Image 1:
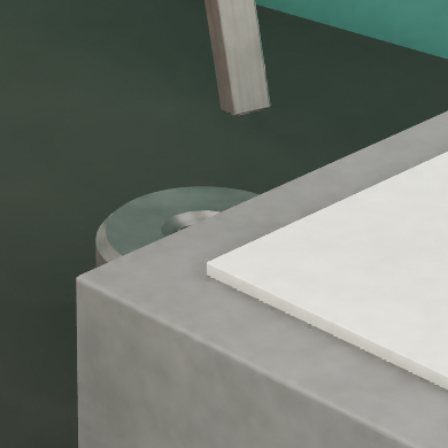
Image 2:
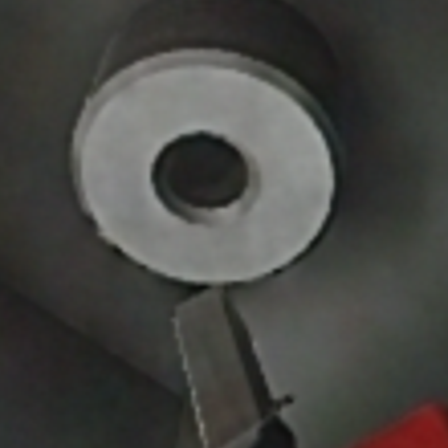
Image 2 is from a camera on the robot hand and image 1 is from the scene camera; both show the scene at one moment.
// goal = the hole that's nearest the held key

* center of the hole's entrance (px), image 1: [204, 230]
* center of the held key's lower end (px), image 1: [246, 110]
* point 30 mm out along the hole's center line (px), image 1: [206, 94]
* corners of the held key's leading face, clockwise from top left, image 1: [220, 111], [257, 103], [272, 108], [234, 117]
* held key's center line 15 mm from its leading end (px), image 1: [235, 35]
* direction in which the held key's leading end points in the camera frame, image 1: [0.15, 0.96, 0.25]
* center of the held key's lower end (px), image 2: [208, 315]
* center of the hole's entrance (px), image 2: [206, 179]
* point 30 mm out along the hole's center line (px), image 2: [187, 286]
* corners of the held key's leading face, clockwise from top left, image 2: [170, 307], [218, 280], [245, 322], [198, 348]
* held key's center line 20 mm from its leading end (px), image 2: [226, 378]
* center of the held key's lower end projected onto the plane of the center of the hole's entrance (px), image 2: [221, 221]
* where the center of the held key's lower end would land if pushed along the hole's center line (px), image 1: [243, 227]
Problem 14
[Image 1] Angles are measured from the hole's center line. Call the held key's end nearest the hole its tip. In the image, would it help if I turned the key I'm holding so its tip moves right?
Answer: No
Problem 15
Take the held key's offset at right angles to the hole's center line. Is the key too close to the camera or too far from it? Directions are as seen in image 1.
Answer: Too far
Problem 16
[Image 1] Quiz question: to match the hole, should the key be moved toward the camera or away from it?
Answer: Toward it
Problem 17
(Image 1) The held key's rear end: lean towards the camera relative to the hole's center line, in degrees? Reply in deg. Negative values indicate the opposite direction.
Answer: -13
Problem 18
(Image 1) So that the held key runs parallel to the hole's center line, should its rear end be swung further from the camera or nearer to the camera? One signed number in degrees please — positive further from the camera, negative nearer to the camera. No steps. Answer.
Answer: -13
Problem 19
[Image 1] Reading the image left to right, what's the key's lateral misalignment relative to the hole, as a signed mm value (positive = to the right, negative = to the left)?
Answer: +7.9 mm
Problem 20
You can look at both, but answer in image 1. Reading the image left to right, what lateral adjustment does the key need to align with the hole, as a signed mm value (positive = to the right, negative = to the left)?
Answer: -7.9 mm
